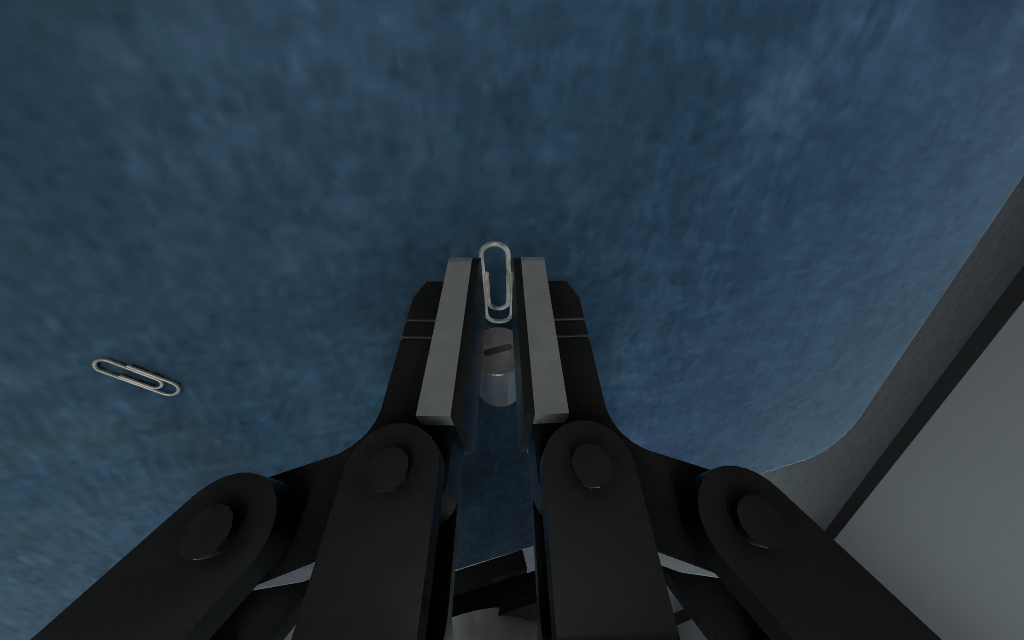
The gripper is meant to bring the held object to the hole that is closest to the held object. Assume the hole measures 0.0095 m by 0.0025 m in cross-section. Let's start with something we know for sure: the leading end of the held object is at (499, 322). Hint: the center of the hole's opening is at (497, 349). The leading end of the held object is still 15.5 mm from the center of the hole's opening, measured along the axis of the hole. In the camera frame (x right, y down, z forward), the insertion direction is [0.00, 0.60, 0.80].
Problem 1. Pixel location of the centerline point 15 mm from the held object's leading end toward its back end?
(498, 286)

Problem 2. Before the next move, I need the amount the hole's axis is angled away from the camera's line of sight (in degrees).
31.3

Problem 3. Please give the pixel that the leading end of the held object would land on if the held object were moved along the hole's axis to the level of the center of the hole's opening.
(500, 350)

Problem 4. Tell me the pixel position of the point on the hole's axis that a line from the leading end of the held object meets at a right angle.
(495, 321)

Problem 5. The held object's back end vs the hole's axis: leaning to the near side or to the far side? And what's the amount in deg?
0.8 deg to the far side

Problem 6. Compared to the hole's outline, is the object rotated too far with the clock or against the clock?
with

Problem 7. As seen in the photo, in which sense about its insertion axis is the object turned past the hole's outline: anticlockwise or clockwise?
clockwise
